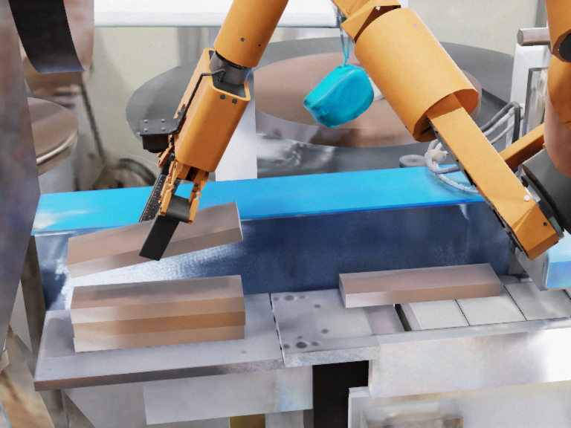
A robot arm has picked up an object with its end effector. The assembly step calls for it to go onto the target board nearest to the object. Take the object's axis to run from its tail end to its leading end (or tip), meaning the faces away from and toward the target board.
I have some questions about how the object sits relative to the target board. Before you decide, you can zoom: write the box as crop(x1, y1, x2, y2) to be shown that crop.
crop(0, 98, 330, 428)
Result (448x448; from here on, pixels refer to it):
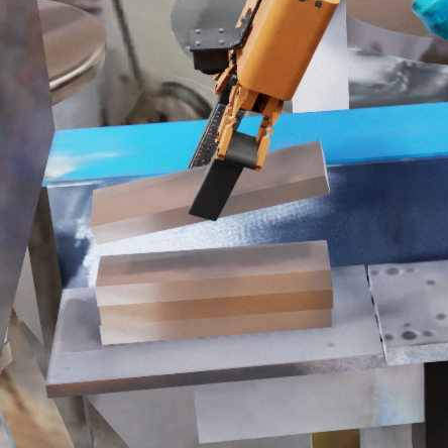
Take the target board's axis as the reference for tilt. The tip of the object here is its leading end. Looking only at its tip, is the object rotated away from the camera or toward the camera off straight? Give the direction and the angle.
Away from the camera, 9.1°
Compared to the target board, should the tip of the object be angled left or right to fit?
Left.
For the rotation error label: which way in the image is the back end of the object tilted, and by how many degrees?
Left, 10.7°
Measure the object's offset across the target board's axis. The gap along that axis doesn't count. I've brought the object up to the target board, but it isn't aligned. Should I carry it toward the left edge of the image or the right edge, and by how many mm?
The left edge, 3.3 mm
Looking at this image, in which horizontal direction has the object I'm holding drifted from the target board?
To the right.
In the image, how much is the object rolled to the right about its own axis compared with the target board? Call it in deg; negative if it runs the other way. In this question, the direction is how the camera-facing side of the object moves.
0.2
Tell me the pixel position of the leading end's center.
[213, 200]
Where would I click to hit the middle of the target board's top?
[214, 262]
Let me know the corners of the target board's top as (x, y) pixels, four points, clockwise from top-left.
[99, 255], [327, 239], [331, 270], [94, 287]
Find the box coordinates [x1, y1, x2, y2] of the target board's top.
[94, 239, 331, 287]
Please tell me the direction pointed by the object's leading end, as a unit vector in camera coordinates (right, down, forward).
[0.17, 0.79, 0.59]
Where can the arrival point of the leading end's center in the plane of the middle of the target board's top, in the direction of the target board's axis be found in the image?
[218, 260]
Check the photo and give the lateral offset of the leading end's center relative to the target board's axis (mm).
4.8
